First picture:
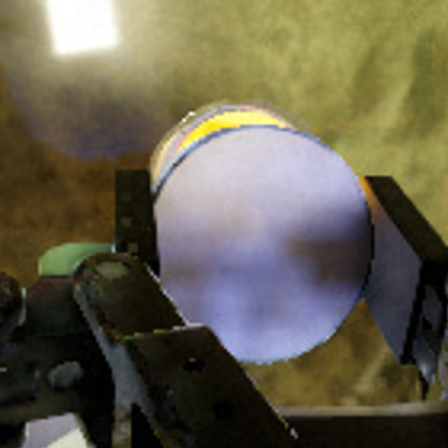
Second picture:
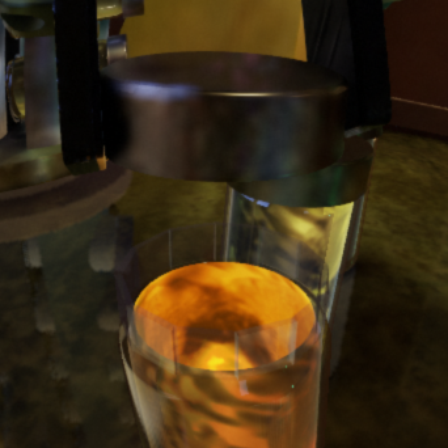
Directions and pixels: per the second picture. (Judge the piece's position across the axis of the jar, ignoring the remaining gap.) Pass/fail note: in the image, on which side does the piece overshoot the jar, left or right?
Left
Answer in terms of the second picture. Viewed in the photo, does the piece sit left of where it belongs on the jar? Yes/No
Yes
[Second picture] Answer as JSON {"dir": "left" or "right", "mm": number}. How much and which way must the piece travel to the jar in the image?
{"dir": "right", "mm": 1.5}
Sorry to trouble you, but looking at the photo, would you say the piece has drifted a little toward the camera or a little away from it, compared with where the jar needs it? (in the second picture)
away
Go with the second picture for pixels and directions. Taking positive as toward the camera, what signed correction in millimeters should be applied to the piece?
+11.4 mm
